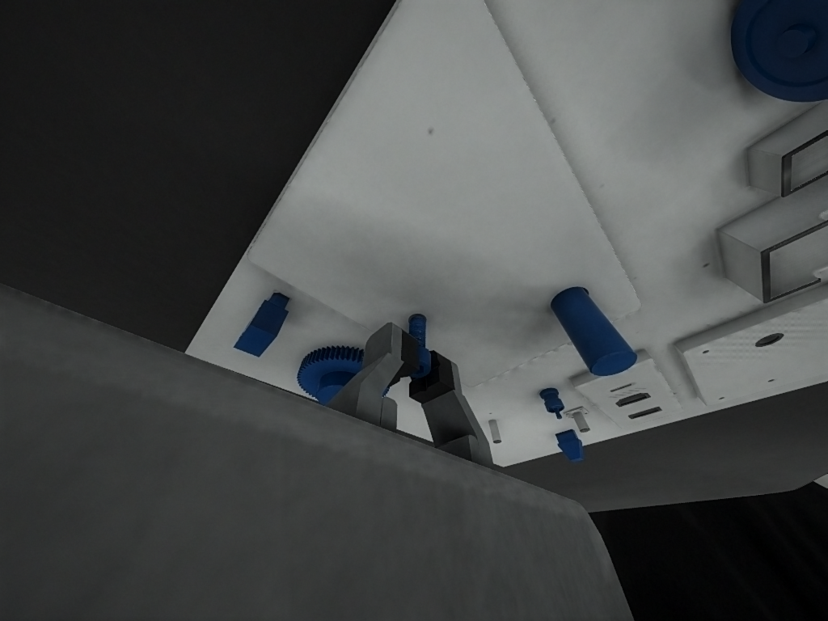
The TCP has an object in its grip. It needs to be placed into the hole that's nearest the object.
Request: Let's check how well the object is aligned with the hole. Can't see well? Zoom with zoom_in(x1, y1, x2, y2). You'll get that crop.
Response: zoom_in(370, 270, 470, 370)
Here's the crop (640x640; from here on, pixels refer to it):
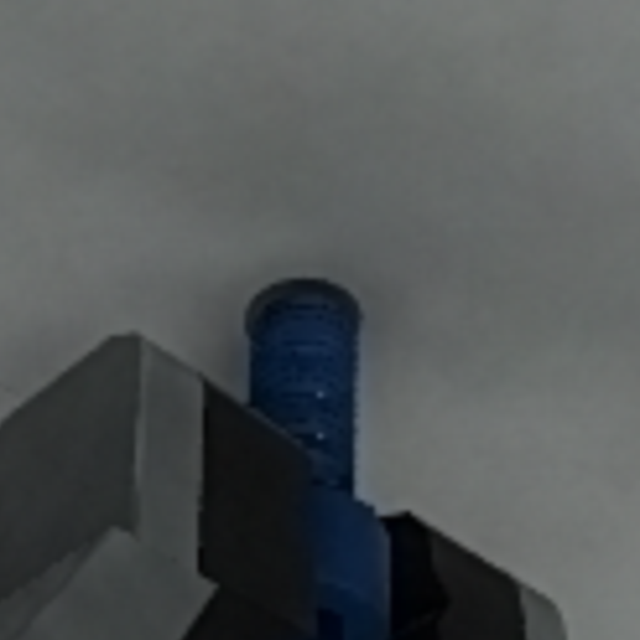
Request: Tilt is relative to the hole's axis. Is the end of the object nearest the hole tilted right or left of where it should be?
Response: right
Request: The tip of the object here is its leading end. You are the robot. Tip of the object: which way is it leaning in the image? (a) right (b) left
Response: a
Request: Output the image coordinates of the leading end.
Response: [305, 329]
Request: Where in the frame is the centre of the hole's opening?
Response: [302, 320]
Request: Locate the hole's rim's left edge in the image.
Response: [245, 323]
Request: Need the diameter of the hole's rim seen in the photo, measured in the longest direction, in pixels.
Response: 115 px
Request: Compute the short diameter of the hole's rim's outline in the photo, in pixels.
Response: 79 px
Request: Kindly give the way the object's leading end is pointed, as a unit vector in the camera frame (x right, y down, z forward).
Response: [0.04, -0.68, 0.73]
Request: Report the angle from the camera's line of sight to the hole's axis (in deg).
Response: 46°
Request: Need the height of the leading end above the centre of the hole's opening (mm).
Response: 0.9 mm
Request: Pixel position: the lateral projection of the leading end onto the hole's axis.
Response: [303, 329]
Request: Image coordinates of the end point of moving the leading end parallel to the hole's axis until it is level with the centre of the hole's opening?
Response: [304, 320]
